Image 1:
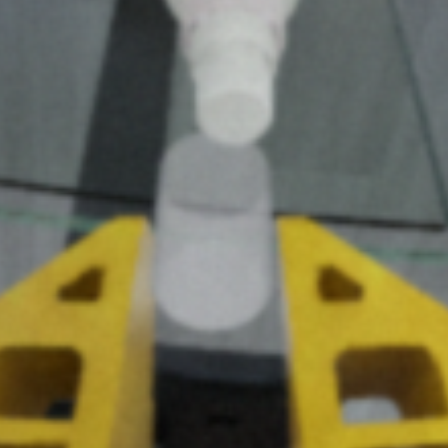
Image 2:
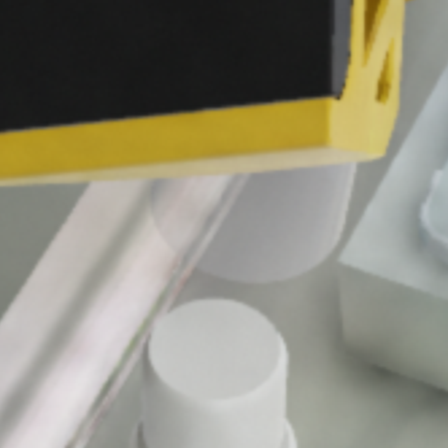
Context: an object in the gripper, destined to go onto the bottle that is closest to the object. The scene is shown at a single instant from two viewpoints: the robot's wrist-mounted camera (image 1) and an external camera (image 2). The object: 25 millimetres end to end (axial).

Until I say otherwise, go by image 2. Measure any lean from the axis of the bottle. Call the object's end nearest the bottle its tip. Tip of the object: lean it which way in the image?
Right

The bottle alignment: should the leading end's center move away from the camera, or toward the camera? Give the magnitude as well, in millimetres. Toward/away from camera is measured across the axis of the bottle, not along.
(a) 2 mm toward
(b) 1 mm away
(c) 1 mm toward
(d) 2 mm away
a

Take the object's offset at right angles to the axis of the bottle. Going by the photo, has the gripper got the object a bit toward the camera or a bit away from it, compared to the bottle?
A bit away from the camera, 2 mm.

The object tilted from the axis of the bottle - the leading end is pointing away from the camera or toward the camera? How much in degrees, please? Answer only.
2 degrees away

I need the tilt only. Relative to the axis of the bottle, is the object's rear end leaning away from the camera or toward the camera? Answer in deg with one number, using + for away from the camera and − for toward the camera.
-2
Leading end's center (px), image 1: (214, 176)
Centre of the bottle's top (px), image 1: (233, 118)
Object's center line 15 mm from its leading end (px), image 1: (212, 242)
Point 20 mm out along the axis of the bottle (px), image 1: (232, 204)
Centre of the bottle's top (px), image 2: (215, 347)
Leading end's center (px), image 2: (247, 206)
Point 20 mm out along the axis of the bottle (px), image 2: (220, 191)
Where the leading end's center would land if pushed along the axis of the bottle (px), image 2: (242, 329)
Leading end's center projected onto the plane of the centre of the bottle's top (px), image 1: (217, 110)

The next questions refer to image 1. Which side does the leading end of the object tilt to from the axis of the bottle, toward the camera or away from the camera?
Away

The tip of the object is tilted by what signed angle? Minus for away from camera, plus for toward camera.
-6°
